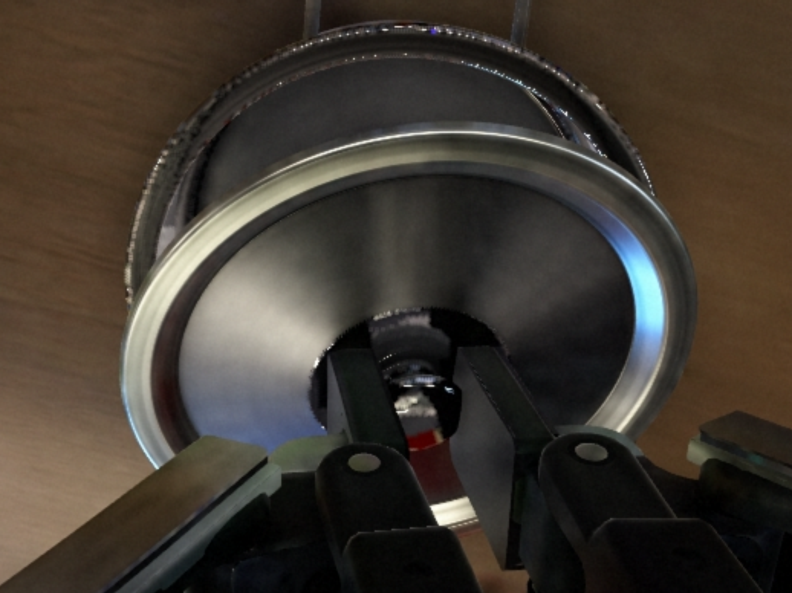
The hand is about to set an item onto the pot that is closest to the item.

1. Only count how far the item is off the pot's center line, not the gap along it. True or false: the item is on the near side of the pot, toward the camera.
False
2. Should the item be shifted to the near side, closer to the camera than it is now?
Yes
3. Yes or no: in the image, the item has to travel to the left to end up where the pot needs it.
Yes
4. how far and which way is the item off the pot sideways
2 mm right
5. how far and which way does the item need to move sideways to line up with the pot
2 mm left
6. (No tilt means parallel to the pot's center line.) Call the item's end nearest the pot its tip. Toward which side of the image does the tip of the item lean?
Left
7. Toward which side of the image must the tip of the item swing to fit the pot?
Right
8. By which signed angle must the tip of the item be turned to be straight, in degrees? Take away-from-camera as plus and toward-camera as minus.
+13°
